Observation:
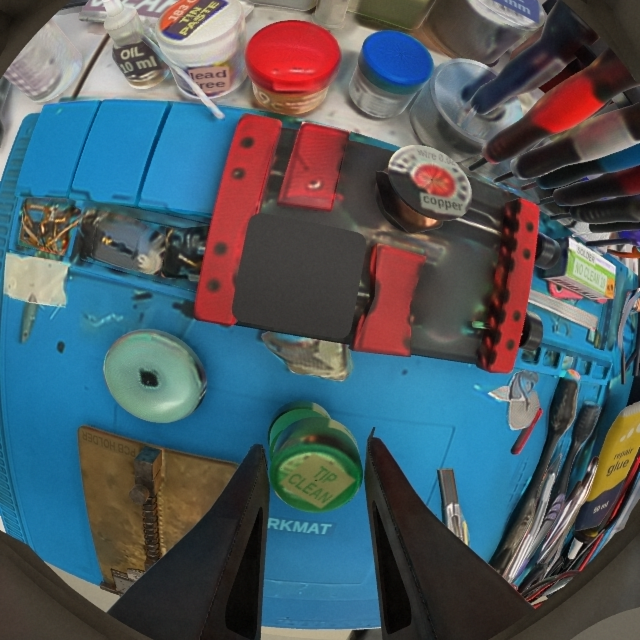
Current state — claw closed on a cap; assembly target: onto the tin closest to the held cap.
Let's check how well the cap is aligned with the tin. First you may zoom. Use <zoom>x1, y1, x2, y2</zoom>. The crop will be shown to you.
<zoom>260, 380, 410, 530</zoom>
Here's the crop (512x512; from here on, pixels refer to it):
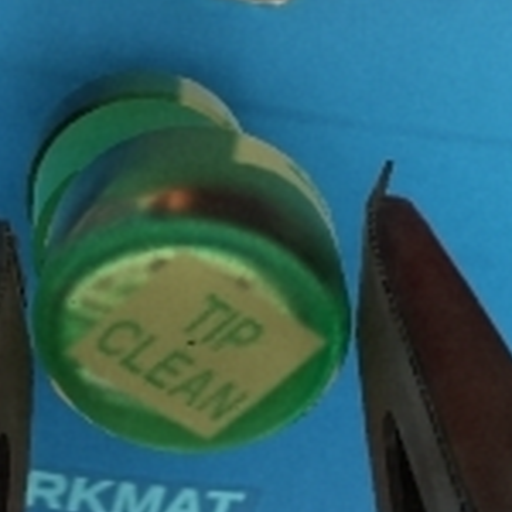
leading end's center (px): (192, 254)
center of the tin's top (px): (152, 252)
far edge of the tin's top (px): (174, 349)
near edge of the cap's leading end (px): (167, 127)
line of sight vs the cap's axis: 29°
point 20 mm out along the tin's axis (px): (170, 351)
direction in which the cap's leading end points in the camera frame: [0.00, -0.10, 1.00]
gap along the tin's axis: 4.9 mm
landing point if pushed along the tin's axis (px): (187, 233)
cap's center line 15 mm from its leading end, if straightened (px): (210, 329)
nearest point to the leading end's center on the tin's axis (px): (156, 274)
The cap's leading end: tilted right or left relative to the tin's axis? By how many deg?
right, 7°
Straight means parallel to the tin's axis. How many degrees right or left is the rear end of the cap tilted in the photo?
7° left.
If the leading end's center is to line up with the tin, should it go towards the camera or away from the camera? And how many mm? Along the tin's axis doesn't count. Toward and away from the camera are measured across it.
away, 1.6 mm
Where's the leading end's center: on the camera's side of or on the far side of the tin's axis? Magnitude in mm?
camera's side, 1.6 mm
